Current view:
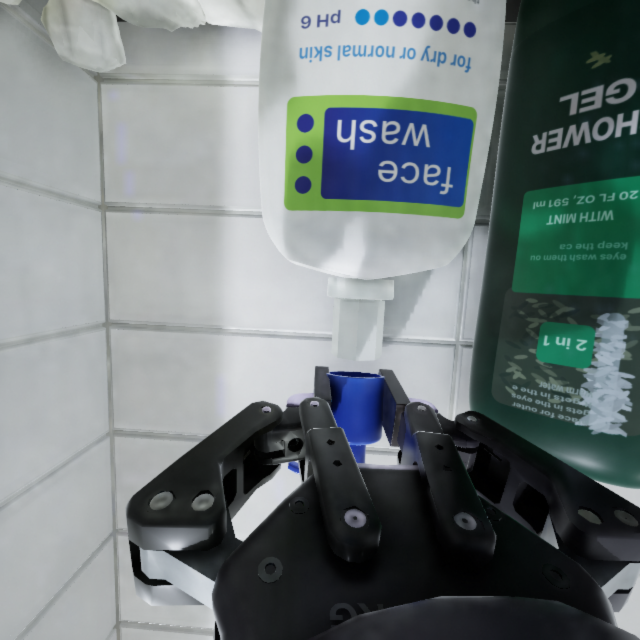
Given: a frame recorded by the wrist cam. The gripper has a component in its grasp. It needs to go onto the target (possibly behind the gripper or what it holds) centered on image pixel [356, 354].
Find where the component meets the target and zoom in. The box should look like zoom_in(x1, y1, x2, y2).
zoom_in(270, 330, 410, 470)
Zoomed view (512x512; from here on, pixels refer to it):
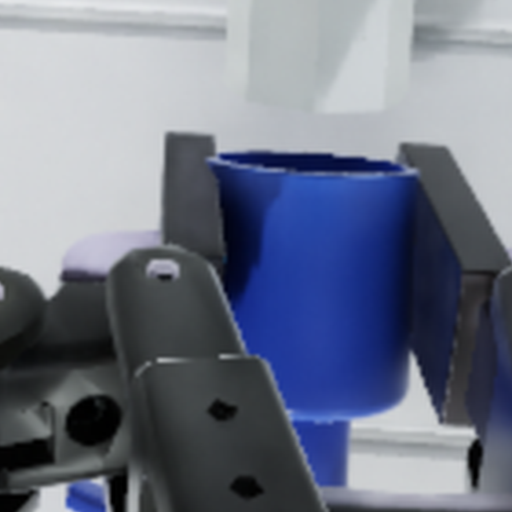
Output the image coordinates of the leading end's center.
(310, 161)
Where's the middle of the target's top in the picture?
(315, 91)
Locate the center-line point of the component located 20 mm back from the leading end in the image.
(304, 307)
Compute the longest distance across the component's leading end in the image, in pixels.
216
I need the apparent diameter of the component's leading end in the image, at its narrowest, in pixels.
23
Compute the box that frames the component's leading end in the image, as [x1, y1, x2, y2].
[203, 149, 419, 176]
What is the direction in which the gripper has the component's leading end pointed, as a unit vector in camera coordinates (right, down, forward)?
[0.05, -1.00, 0.06]
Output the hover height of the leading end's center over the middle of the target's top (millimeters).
10
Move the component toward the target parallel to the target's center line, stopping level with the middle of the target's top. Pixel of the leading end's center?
(314, 91)
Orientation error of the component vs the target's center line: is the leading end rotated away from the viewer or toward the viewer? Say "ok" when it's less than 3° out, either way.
Away
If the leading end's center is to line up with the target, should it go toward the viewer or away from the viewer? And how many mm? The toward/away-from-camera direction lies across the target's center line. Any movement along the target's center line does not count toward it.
Unclear from this view: somewhere between 2 mm toward and 8 mm away. I'd look again from closer, or from another side.
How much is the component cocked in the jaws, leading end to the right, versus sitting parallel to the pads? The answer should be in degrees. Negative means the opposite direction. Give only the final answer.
0
